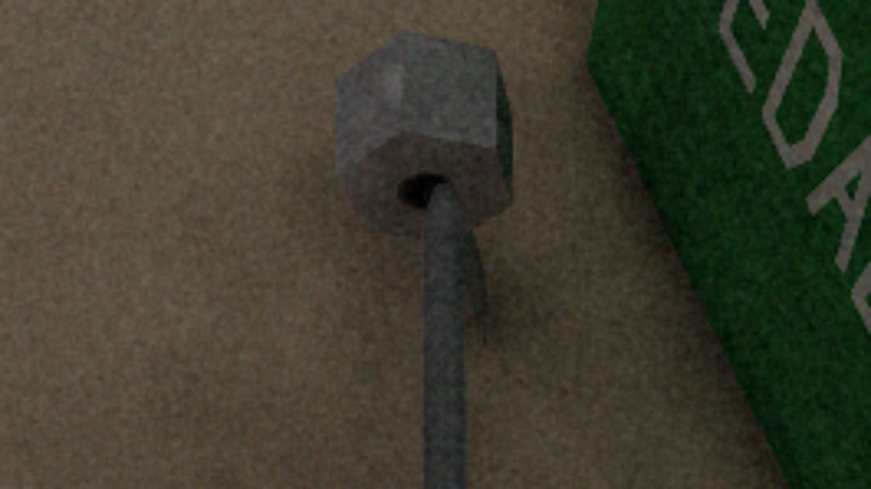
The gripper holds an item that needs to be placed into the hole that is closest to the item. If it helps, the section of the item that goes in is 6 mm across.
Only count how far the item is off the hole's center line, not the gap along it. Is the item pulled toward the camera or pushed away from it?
pulled
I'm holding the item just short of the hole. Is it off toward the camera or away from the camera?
It's off toward the camera.
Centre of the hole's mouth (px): (426, 191)
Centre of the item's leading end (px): (442, 186)
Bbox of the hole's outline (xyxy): [402, 175, 450, 206]
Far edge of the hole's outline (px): (426, 206)
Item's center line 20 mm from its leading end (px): (443, 317)
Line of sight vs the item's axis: 54.5°
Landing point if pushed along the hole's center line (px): (442, 167)
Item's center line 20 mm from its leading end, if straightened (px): (444, 317)
